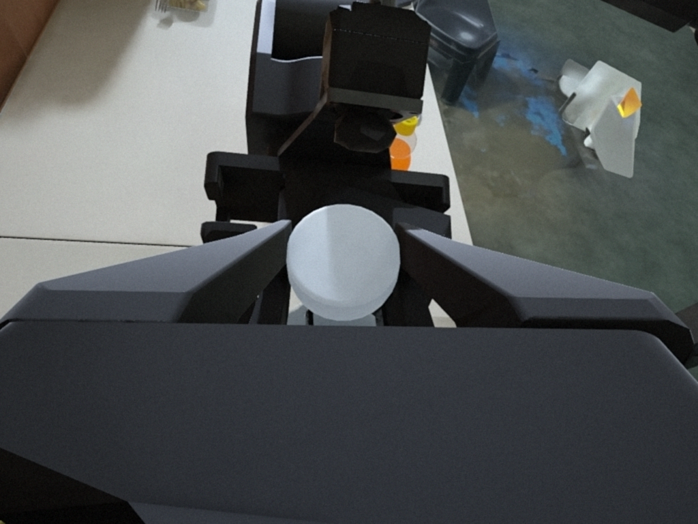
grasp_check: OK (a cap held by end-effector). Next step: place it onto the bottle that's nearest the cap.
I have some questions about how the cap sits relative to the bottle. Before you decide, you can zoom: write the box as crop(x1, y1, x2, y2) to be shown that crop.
crop(260, 160, 470, 370)
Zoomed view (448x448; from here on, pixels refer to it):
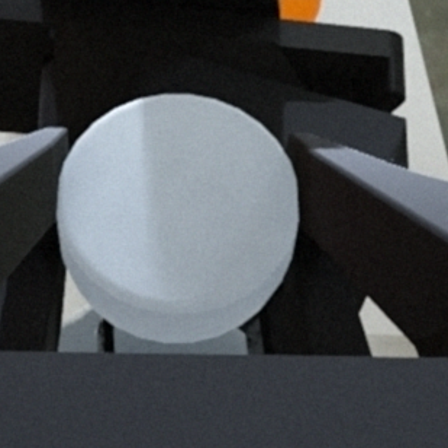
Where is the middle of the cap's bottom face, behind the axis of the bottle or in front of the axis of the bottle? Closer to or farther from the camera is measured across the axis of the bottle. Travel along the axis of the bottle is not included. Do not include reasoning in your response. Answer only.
Behind
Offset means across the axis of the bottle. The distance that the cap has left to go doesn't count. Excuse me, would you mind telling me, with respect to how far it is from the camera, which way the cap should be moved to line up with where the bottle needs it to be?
Nearer the camera
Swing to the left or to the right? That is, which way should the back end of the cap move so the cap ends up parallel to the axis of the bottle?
Right
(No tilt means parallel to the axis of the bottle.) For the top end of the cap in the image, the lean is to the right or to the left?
left
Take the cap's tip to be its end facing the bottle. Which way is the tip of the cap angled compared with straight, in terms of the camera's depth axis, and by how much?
Away from the camera, 9°
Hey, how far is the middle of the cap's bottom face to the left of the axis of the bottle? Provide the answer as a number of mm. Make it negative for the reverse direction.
6.9
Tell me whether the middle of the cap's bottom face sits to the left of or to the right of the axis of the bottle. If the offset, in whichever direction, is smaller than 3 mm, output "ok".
Left
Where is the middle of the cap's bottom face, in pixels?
(176, 235)
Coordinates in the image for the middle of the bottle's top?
(189, 340)
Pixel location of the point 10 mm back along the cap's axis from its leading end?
(178, 201)
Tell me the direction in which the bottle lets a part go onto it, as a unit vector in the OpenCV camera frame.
[-0.19, 0.51, 0.84]
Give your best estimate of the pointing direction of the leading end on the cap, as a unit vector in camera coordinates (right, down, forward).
[-0.04, 0.43, 0.90]
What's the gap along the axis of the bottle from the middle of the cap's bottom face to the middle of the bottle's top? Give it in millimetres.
10.1 mm
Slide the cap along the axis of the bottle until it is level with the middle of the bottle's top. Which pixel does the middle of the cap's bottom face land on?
(163, 270)
